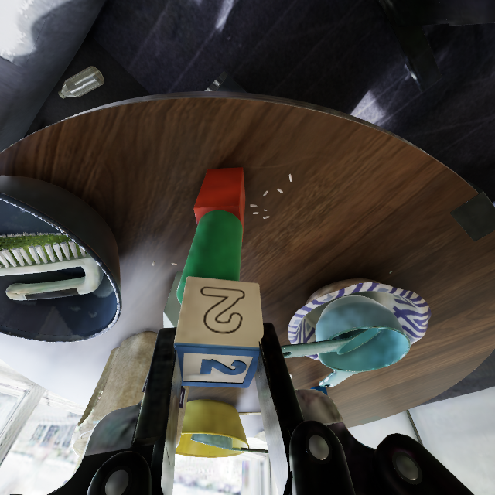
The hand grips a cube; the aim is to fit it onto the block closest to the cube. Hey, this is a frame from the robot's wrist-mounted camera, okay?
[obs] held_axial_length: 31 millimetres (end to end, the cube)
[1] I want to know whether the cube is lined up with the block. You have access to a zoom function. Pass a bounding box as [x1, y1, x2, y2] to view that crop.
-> [160, 250, 300, 390]
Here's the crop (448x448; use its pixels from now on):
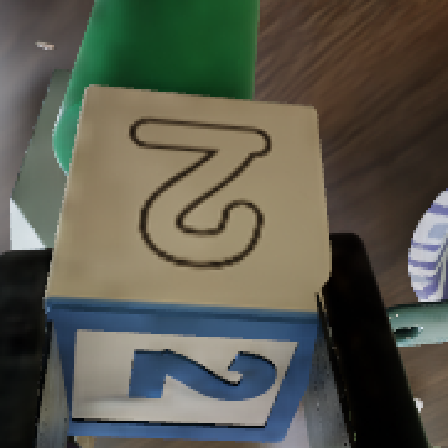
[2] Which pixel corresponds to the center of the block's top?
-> (150, 160)
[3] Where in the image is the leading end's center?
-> (190, 165)
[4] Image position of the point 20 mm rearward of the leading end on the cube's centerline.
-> (183, 294)
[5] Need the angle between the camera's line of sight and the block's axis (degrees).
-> 52
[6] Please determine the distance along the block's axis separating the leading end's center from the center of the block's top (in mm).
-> 2
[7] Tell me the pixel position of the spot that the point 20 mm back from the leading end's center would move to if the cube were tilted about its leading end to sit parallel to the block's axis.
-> (173, 293)
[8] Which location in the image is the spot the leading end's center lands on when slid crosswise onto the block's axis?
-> (147, 173)
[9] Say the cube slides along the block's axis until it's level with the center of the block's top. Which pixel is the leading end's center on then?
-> (192, 152)
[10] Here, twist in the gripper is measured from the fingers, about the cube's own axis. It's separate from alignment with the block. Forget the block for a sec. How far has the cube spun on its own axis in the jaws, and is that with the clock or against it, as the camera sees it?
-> 6 degrees with the clock
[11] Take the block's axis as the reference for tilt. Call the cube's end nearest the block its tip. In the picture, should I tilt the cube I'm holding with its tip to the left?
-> No
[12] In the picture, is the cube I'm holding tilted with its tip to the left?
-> Yes
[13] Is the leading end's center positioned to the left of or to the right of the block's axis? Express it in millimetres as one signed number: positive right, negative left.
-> 6
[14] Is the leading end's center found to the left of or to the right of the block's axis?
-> right
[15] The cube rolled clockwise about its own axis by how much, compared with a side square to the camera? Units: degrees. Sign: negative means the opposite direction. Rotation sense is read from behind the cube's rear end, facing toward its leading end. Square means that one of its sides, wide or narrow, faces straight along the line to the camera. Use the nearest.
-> 5
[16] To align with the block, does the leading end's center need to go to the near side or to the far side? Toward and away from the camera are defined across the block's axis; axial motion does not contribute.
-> far side
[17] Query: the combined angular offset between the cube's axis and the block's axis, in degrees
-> 4
